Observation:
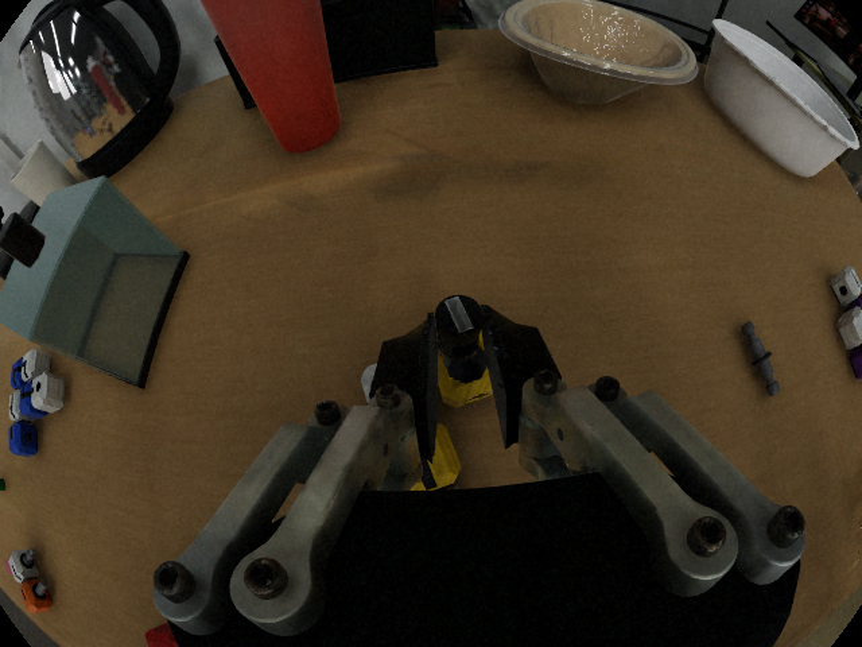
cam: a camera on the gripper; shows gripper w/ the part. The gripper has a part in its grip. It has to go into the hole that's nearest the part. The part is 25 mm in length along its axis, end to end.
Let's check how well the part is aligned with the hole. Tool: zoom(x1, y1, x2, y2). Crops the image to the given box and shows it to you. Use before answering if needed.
zoom(390, 270, 530, 410)
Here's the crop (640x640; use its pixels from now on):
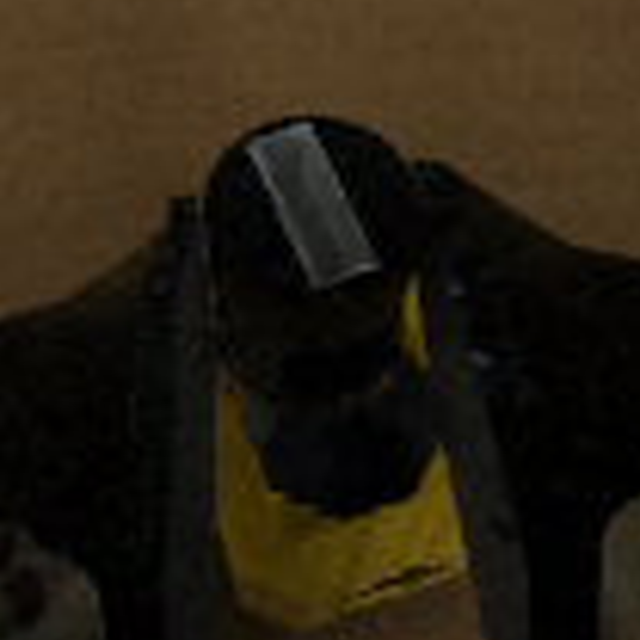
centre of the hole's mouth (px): [344, 420]
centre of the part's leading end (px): [308, 347]
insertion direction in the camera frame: [0.05, 0.36, 0.93]
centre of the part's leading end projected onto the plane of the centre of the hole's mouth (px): [307, 365]

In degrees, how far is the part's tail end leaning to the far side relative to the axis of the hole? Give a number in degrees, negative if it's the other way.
+9

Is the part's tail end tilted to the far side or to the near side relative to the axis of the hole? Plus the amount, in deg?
far side, 9°

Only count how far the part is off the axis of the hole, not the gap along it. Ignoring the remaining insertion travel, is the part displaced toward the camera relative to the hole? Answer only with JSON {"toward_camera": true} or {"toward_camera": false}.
{"toward_camera": false}

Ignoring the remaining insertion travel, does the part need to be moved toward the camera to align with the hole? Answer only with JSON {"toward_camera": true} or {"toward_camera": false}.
{"toward_camera": true}

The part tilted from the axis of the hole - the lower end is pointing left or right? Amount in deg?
right, 1°

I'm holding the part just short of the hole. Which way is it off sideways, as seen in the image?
Left.

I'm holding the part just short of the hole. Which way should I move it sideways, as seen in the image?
Right.
